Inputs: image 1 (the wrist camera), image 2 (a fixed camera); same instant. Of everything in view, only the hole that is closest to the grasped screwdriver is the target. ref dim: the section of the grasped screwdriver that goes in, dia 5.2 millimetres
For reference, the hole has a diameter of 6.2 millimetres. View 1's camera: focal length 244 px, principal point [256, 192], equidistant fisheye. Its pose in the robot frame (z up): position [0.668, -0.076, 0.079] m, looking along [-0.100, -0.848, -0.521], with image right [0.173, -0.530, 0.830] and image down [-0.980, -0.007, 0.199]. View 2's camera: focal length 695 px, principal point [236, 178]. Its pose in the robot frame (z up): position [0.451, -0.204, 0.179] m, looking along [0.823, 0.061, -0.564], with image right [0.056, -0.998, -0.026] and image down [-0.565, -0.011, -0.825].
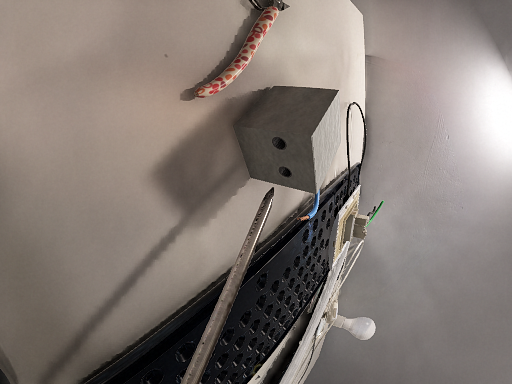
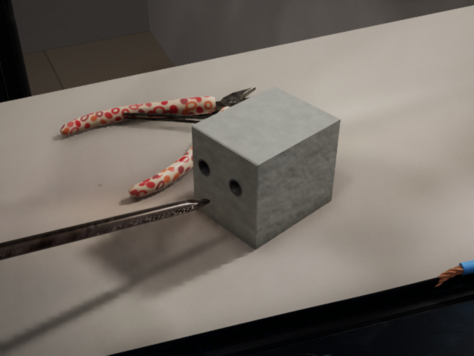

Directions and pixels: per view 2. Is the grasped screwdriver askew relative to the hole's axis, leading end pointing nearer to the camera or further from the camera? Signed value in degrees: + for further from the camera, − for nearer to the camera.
+5

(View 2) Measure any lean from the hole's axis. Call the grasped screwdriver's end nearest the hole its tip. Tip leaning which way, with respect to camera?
Away from the camera.

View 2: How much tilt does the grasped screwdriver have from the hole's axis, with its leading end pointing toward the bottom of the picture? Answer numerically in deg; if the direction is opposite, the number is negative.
+13

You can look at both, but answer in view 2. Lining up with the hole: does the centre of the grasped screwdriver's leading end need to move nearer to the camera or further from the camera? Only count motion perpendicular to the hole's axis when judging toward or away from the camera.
Nearer
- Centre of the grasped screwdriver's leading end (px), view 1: [273, 188]
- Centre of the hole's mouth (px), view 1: [285, 172]
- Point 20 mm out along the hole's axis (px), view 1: [266, 200]
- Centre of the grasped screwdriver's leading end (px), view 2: [209, 201]
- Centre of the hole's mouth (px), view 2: [235, 187]
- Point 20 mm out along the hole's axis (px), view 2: [195, 210]
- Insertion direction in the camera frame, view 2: [0.73, -0.40, 0.56]
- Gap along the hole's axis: 12.7 mm
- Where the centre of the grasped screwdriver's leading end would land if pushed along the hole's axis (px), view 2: [233, 187]
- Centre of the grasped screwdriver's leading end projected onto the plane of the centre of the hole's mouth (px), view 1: [284, 170]

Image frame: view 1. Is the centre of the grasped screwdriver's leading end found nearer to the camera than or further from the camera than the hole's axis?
Nearer
